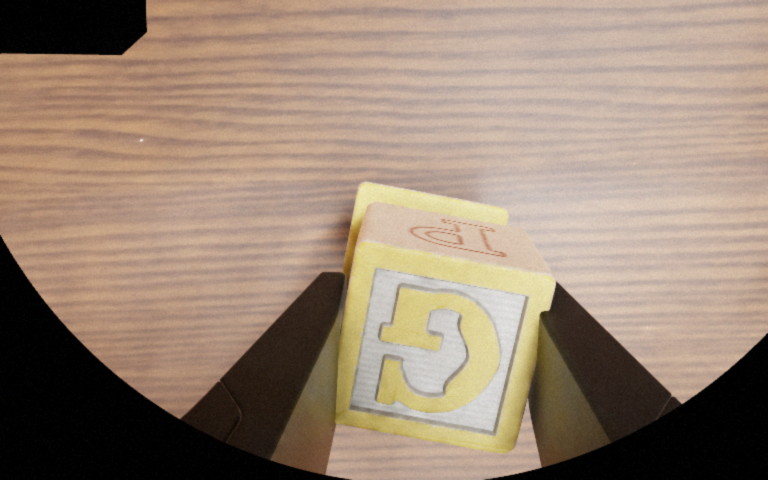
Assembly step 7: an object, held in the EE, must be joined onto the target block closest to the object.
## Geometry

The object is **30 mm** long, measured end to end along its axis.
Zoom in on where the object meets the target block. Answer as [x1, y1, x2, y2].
[170, 70, 560, 460]
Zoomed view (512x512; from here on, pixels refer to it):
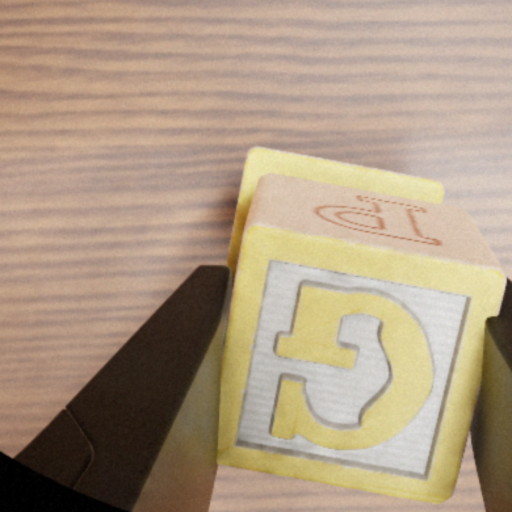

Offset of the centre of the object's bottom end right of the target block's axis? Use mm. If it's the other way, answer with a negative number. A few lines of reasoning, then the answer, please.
Leading end at [344, 289], target block at [328, 262]
Gap along the axis ≈ 5.0 mm
Pushed straight on, it lands at [342, 286]
Its miss has a component of 14.3 px right
Scale that way ≈ 6.76 px/mm
Offset = 14.3 / 6.76 = 2.1 mm
Answer: 2.1

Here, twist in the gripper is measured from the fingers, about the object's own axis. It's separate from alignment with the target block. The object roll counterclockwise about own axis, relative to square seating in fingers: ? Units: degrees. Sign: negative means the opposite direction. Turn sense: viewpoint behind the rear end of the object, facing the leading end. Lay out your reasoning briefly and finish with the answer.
Across its leading end, its midline runs from [241, 270] to [447, 308]
Square in the fingers, that would run from [240, 286] to [449, 292]
So it's rolled about 9° clockwise
Answer: -9

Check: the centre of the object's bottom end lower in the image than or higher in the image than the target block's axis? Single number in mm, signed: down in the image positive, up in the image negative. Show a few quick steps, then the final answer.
Leading end at [344, 289], target block at [328, 262]
Gap along the axis ≈ 5.0 mm
Pushed straight on, it lands at [342, 286]
Its miss has a component of 24.0 px down in the image
Scale that way ≈ 6.74 px/mm
Offset = 24.0 / 6.74 = 3.6 mm
Answer: 3.6

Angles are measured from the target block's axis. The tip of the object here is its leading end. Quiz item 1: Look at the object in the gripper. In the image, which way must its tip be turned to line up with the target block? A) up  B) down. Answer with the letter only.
B

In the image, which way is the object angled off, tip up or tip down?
Tip up
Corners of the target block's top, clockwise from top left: [247, 142], [448, 180], [410, 381], [209, 343]
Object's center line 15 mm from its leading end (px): [347, 325]
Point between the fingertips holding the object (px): [331, 301]
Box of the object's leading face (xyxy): [224, 169, 470, 403]
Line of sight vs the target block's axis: 4°
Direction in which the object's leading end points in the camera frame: [0.03, -0.24, 0.97]
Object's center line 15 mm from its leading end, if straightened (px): [349, 301]
